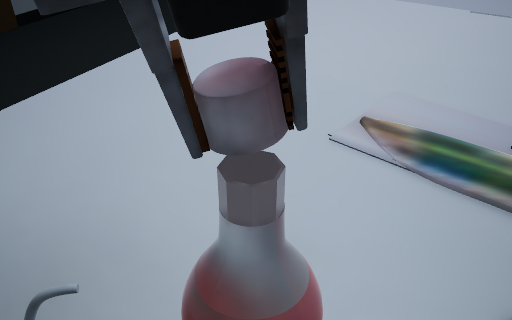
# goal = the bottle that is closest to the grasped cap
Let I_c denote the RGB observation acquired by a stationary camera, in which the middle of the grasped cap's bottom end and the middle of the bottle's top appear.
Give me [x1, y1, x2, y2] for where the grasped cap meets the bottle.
[160, 60, 320, 220]
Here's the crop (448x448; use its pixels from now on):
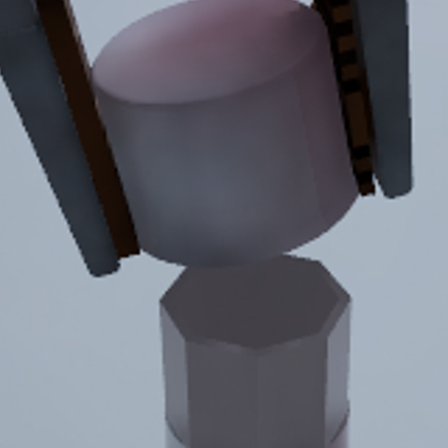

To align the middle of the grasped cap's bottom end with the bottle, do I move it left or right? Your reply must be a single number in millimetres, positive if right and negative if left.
1.6

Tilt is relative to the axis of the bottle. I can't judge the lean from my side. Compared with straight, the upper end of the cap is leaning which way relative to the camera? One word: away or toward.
toward

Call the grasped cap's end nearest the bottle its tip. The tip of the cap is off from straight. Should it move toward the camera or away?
toward

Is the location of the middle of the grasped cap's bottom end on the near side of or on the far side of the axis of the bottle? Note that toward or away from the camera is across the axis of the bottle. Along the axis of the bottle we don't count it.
far side

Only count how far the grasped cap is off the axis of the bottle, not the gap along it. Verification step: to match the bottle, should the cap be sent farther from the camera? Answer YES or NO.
NO

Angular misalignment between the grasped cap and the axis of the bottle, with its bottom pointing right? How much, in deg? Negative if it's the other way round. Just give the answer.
11

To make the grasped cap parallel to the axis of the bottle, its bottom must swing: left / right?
left
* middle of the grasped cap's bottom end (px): (242, 195)
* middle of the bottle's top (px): (255, 299)
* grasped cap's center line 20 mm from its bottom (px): (210, 60)
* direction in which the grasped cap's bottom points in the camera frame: [0.19, 0.79, 0.58]
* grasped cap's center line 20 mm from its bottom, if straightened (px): (239, 55)
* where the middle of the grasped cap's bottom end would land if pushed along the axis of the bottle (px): (243, 249)
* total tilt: 11 deg
